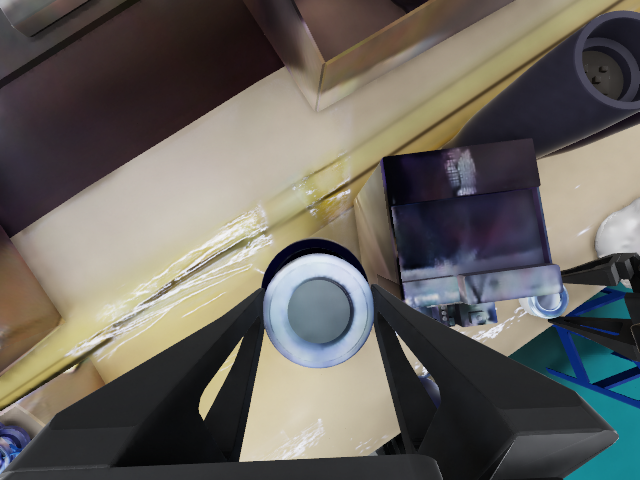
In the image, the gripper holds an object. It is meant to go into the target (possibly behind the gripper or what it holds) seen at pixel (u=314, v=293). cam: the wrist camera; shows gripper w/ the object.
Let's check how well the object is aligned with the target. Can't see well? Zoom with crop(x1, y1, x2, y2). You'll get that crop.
crop(240, 180, 430, 370)
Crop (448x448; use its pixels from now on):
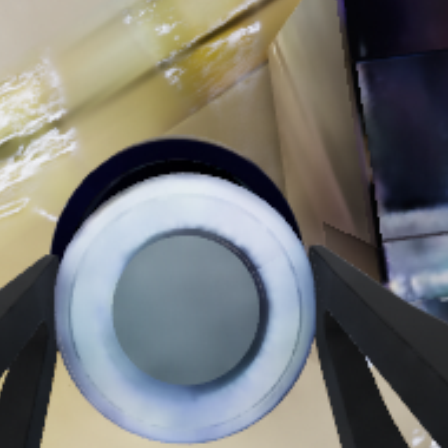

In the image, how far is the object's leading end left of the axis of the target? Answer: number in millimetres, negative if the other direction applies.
-3

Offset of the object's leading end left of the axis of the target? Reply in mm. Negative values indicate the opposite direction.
-3

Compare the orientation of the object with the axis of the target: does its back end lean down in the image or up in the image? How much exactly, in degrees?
Down, 0.1 deg

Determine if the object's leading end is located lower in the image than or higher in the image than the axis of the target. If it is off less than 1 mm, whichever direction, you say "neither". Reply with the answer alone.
Lower

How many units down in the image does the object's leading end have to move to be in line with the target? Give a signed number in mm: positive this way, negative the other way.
-2
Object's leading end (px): (185, 292)
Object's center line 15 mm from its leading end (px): (185, 310)
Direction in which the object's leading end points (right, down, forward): [-0.02, 0.04, 1.00]
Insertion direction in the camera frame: [0.00, 0.04, 1.00]

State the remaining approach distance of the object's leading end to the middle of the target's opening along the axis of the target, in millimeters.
Can't tell exactly from nearly end-on: probably 6 to 21 mm. A side view would settle it.
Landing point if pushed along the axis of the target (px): (185, 276)
